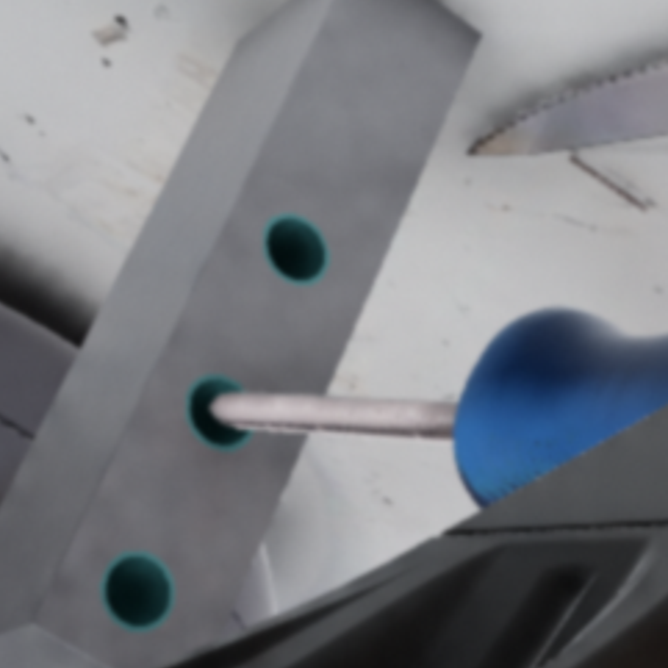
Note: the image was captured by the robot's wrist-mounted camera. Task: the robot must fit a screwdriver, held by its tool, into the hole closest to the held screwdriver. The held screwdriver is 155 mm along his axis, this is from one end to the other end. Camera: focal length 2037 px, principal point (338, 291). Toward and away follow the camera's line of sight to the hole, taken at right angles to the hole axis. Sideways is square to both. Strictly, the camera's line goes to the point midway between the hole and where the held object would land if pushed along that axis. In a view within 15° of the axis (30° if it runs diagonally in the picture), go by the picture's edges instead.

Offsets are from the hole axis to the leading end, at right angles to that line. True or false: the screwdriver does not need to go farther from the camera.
False
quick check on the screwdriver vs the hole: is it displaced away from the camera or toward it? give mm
toward the camera, 2 mm
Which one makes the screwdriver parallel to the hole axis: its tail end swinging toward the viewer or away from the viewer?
away
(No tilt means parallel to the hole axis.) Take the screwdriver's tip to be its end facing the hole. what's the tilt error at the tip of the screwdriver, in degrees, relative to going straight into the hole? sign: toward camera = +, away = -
-6°
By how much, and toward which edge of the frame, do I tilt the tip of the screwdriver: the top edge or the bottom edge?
13° toward the bottom edge
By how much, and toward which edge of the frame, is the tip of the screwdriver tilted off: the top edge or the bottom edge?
13° toward the top edge
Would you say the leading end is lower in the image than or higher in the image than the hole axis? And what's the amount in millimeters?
1 mm higher
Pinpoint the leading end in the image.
(211, 408)
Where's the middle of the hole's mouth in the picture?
(220, 412)
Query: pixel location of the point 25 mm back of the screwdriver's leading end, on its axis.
(311, 416)
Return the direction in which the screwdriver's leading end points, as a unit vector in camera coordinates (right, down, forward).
[-0.50, 0.02, 0.86]
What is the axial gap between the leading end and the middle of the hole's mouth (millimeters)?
2
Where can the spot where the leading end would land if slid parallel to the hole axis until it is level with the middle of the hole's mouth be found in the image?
(204, 411)
